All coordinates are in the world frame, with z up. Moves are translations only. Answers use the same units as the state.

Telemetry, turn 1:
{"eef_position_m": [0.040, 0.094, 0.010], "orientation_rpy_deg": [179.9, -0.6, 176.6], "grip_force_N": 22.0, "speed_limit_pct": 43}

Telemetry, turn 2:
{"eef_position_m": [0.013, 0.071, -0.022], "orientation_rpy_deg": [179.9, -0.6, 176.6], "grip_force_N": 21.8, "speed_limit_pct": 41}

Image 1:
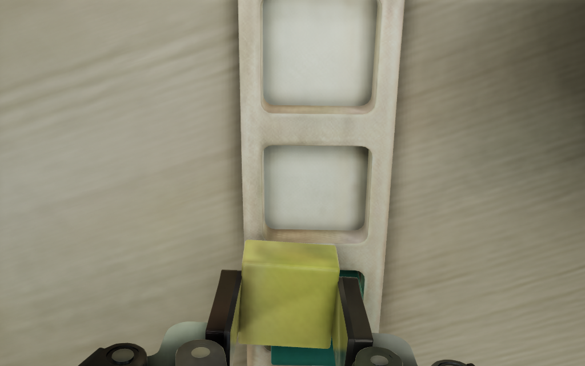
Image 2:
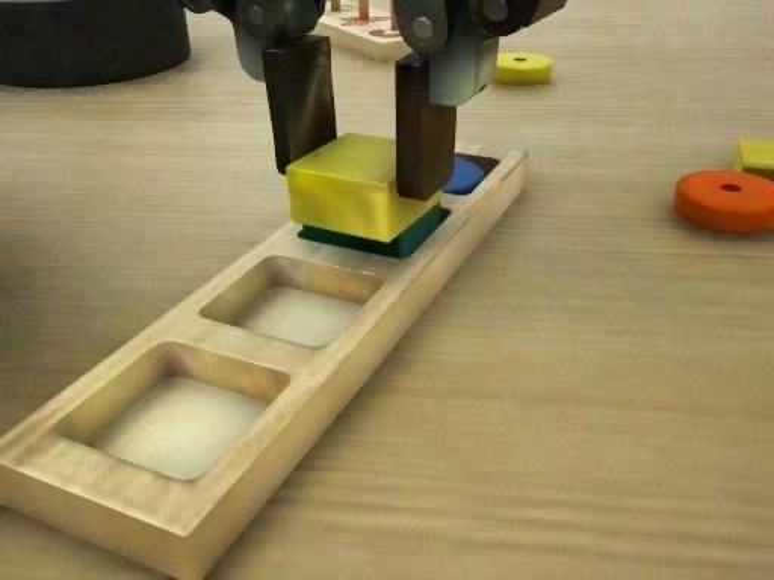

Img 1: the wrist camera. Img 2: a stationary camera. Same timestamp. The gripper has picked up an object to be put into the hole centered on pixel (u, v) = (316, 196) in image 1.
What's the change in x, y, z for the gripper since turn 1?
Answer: [-0.027, -0.023, -0.032]

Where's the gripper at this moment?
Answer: [0.013, 0.071, -0.022]
